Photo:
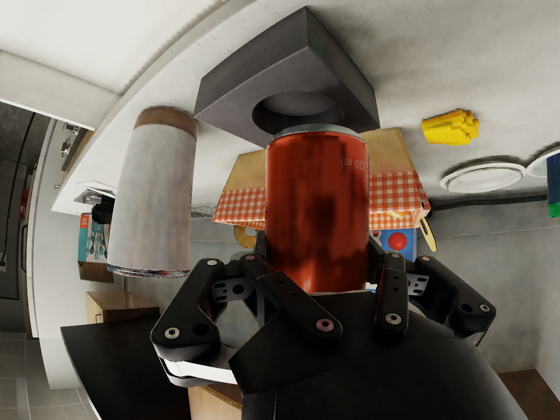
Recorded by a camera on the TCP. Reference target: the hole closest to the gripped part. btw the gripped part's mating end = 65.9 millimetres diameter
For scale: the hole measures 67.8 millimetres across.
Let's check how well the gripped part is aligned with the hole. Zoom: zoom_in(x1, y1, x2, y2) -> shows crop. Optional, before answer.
zoom_in(100, 20, 420, 340)
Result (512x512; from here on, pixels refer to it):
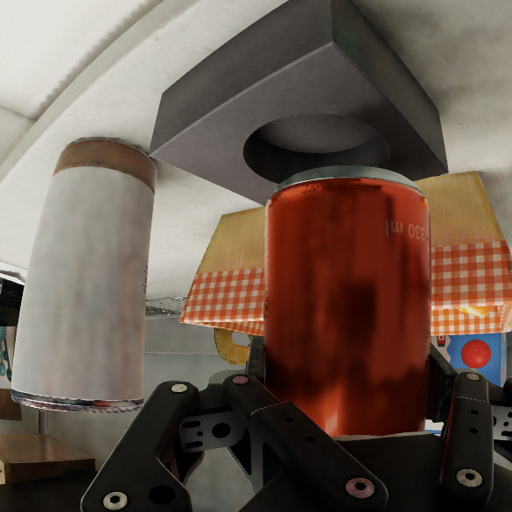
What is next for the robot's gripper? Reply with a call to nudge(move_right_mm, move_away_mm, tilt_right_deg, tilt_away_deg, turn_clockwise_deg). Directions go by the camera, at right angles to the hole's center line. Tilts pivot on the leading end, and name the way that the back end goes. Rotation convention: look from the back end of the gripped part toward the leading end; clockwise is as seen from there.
nudge(-13.2, 13.5, 0, -10, 0)
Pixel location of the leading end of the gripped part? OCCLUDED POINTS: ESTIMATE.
[347, 186]
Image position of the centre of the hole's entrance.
[316, 157]
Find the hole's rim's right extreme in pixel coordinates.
[389, 157]
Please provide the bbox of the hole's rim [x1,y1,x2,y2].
[242, 113, 390, 189]
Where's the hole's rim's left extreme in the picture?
[244, 159]
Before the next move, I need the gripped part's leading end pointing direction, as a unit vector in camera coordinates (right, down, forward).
[0.01, -1.00, 0.00]
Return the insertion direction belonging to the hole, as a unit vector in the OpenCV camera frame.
[0.03, -0.98, 0.17]
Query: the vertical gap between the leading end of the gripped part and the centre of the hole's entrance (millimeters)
22 mm
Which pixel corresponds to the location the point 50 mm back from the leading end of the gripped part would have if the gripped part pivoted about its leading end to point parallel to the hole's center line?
[348, 307]
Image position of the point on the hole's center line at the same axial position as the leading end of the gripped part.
[316, 200]
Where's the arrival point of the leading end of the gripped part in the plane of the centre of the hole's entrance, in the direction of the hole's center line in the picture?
[345, 141]
